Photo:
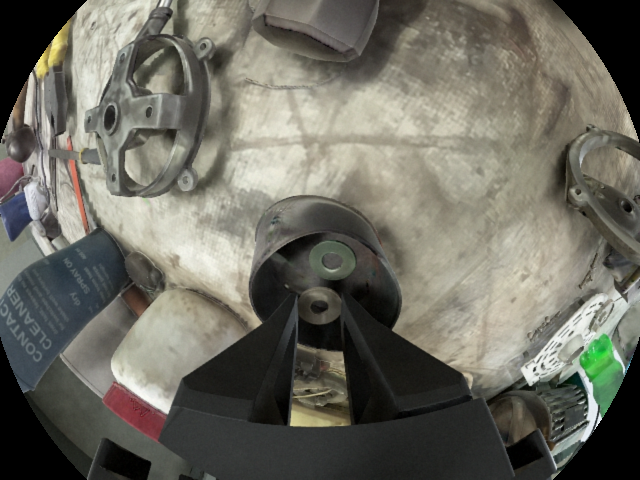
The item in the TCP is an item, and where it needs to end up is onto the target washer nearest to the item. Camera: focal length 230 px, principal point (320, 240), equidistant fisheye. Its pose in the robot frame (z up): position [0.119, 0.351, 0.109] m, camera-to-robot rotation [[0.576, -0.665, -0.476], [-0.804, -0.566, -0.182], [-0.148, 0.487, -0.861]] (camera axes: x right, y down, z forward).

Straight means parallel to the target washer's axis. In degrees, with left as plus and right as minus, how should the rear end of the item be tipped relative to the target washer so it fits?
+8°

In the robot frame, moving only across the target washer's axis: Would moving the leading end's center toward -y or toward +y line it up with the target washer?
+y

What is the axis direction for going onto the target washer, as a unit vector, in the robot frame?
[0.00, 0.00, -1.00]

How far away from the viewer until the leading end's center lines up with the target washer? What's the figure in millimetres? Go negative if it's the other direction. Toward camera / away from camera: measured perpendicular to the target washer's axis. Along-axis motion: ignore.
-13.3

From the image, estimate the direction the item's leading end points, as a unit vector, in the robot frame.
[-0.20, 0.06, -0.98]

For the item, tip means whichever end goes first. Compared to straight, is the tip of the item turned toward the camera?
No
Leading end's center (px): (319, 305)
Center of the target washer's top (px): (332, 261)
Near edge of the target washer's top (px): (336, 241)
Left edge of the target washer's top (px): (308, 257)
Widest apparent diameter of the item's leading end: 46 px
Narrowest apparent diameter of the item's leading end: 36 px
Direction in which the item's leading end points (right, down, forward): [-0.02, -0.37, 0.93]
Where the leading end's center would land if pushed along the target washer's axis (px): (324, 279)
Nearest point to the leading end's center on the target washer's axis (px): (327, 287)
